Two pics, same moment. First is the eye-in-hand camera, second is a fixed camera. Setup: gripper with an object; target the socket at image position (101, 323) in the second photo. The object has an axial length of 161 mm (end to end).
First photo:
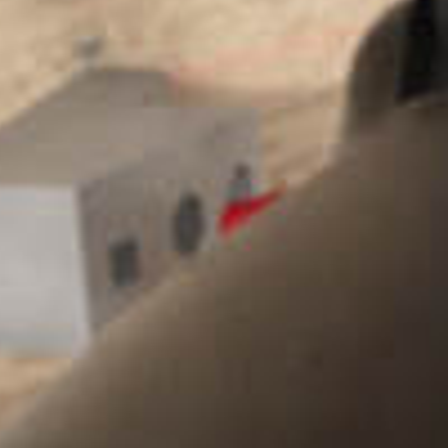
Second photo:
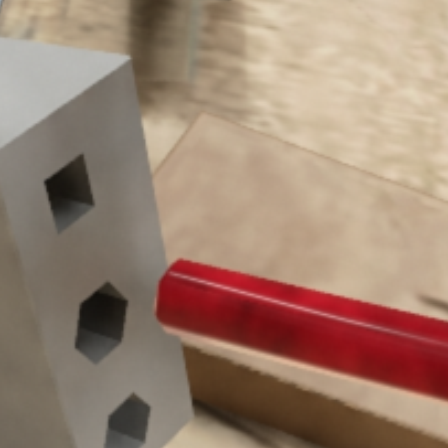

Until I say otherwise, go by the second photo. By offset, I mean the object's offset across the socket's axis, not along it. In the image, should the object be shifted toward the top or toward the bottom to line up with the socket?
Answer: Toward the bottom

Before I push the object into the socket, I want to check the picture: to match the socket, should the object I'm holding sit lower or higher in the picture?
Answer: lower

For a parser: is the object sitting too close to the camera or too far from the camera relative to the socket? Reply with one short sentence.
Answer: It is too close to the camera.

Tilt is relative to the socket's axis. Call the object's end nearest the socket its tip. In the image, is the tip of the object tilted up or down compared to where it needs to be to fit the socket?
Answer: down

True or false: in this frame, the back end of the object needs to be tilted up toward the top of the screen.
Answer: False

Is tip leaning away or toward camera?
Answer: toward
